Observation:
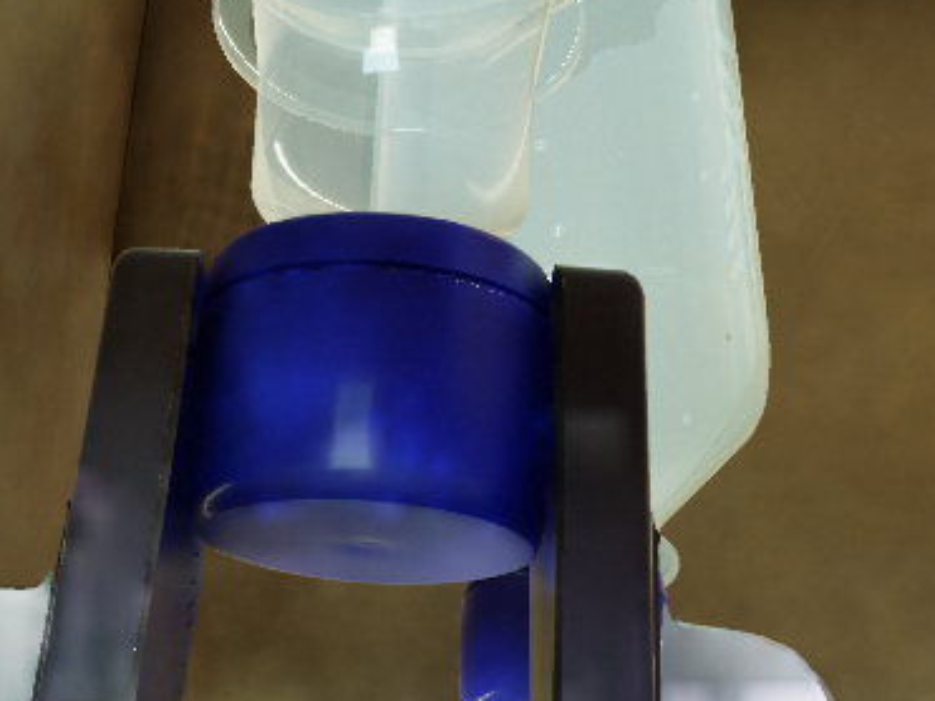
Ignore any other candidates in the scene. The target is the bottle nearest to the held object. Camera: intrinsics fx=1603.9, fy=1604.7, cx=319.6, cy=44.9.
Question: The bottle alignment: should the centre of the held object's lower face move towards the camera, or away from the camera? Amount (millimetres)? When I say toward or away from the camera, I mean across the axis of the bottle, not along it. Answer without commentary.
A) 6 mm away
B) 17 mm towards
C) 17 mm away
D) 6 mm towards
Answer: D

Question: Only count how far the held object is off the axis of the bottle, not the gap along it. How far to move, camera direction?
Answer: 6 mm toward the camera.

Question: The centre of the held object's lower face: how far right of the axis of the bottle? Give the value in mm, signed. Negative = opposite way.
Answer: 0

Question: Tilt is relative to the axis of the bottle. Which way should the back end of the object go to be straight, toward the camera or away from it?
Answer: Toward the camera, by 8°.

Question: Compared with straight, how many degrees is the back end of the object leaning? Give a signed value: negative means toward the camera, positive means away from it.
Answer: +8°

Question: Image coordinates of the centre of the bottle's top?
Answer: (389, 199)

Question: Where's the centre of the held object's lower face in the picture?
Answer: (380, 280)

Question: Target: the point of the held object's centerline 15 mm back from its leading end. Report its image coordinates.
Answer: (370, 458)

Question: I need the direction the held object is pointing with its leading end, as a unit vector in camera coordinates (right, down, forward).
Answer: [0.07, -0.86, 0.51]

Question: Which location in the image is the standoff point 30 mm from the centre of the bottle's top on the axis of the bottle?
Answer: (368, 556)

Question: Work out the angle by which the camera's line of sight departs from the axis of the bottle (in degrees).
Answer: 56

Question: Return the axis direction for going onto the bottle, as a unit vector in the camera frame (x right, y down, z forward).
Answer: [0.07, -0.78, 0.63]

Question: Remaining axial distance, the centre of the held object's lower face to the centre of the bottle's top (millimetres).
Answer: 4 mm

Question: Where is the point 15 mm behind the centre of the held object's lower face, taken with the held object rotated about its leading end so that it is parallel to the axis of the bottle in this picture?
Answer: (370, 448)

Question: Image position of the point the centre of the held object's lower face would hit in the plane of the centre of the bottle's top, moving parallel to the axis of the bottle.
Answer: (382, 238)
